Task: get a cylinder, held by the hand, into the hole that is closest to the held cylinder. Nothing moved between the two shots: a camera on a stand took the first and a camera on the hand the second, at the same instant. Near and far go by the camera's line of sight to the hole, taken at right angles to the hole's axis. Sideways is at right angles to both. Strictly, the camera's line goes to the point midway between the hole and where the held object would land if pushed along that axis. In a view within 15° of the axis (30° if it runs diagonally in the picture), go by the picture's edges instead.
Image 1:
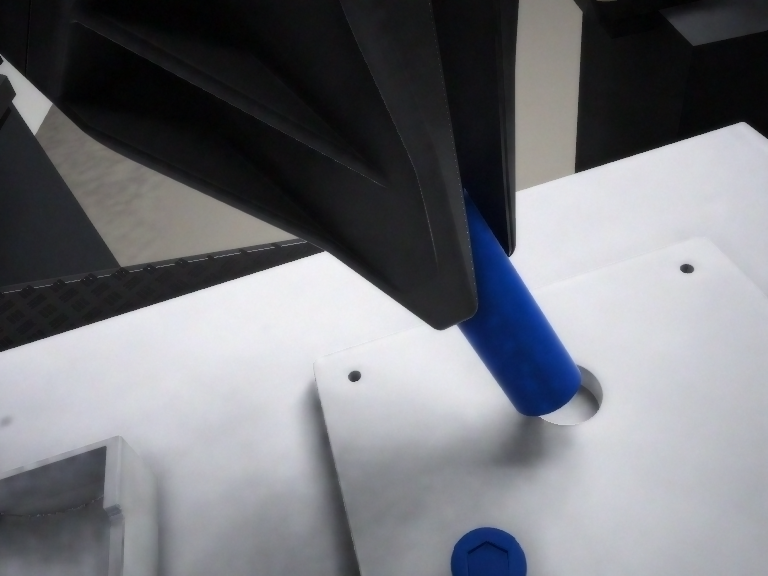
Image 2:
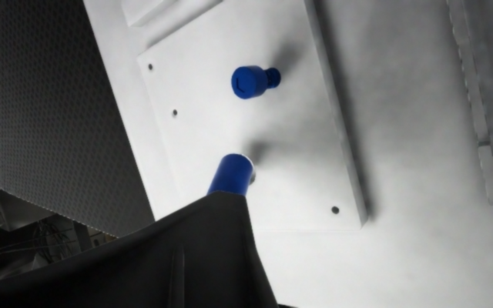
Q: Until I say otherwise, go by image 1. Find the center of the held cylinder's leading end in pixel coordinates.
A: (547, 389)
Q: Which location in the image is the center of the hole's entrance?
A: (563, 392)
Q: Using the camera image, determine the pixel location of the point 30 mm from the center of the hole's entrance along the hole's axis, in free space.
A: (567, 305)
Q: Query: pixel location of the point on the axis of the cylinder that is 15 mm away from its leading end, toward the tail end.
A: (513, 339)
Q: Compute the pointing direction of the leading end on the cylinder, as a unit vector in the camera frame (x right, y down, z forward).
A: [0.55, 0.75, 0.36]
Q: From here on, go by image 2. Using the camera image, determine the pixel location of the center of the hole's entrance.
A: (241, 170)
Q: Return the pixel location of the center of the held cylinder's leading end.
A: (236, 167)
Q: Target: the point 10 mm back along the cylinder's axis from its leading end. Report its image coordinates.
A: (231, 180)
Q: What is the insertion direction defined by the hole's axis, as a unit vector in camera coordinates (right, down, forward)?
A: [0.61, -0.26, 0.75]
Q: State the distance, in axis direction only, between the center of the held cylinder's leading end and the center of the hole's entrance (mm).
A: 9
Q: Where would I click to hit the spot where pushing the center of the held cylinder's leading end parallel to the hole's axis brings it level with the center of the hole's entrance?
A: (248, 161)
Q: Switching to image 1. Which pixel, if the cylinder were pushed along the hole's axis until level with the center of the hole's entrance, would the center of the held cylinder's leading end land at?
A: (547, 413)
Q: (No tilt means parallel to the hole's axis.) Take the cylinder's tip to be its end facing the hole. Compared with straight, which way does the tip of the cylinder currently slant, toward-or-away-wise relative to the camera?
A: Toward the camera
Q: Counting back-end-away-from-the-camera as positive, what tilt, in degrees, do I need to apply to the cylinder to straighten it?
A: -13 degrees
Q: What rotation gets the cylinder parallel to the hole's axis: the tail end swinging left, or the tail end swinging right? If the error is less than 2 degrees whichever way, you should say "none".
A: right
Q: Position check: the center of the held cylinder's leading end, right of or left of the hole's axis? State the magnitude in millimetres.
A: 3 mm left
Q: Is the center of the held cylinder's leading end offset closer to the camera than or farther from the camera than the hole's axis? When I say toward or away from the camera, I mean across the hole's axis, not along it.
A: closer
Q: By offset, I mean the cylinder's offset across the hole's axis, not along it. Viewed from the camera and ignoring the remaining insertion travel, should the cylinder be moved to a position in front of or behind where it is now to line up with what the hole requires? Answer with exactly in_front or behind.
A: behind
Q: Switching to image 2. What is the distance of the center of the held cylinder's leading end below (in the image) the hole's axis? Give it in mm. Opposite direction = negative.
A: -2
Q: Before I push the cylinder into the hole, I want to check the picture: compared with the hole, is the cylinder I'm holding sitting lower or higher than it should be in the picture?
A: higher
